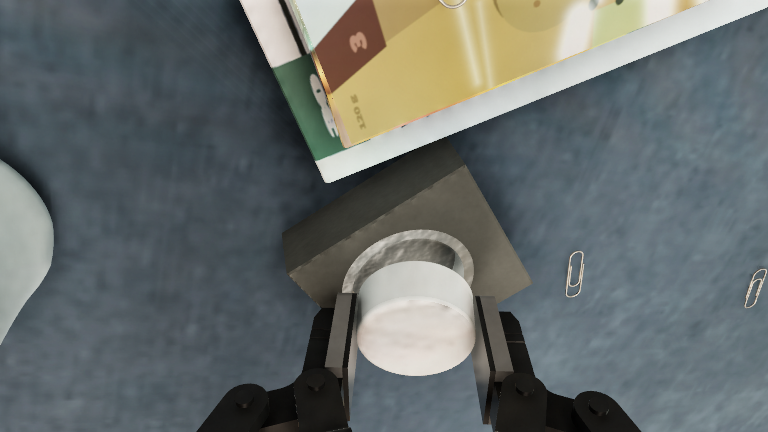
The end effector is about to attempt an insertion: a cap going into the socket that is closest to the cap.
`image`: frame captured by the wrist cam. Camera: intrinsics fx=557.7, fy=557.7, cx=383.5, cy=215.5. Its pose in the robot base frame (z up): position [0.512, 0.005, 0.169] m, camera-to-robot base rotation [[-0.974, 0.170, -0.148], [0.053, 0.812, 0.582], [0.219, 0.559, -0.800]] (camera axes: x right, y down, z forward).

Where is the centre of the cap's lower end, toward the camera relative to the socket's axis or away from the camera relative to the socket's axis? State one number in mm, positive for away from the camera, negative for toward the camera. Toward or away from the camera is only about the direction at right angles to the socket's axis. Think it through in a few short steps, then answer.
Leading end at (415, 302), socket at (409, 284)
Gap along the axis ≈ 7.3 mm
Pushed straight in, it lands at (409, 288)
Its miss has a component of 3.5 px away from the camera
Scale that way ≈ 1.98 px/mm
Offset = 3.5 / 1.98 = 1.8 mm
Final answer: 1.8
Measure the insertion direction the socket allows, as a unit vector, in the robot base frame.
[0.00, 0.00, -1.00]
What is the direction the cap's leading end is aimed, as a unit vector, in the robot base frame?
[-0.26, -0.05, -0.97]
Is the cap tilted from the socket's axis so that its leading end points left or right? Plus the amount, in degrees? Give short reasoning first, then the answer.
Leading end at (415, 302)
10 mm back along its center line: (415, 324)
If it were straight, that would be at (422, 322)
The difference has a component of 7.7 px left
At about 2.95 px/mm, that's 7.7 / 2.95 = 2.6 mm
Its tail end leans asin(2.6 / 10) = 15° that way, so its leading end points right
Final answer: Right, 15°
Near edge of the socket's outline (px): (393, 243)
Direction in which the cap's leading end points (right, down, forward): [0.03, -0.62, 0.78]
